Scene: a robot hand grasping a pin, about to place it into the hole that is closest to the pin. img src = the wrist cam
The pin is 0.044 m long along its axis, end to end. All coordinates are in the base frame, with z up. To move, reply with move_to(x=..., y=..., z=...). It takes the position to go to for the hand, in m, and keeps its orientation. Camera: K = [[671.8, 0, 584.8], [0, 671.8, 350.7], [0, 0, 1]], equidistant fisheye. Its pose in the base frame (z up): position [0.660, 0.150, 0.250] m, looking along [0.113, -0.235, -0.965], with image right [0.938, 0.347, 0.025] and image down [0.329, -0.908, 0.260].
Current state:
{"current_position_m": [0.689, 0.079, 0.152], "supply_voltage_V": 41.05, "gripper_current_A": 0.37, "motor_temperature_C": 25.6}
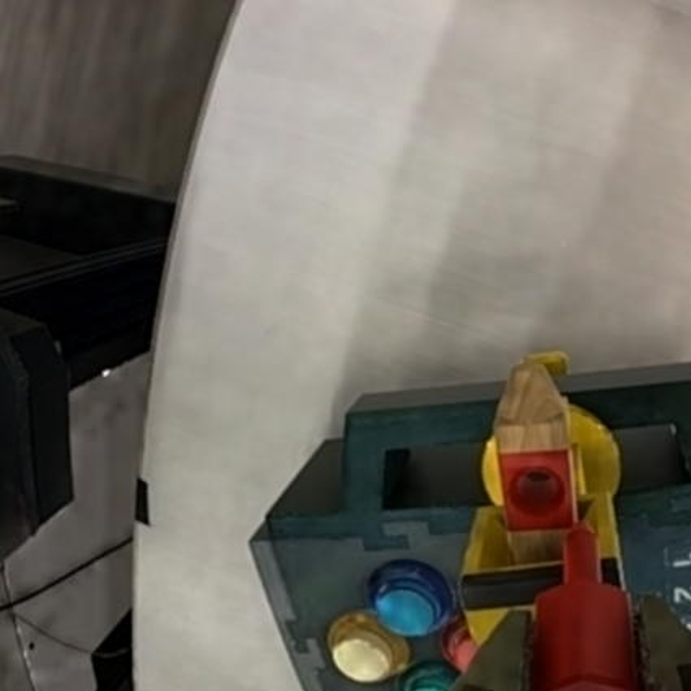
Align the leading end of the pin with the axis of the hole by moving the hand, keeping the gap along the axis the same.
move_to(x=0.679, y=0.078, z=0.152)
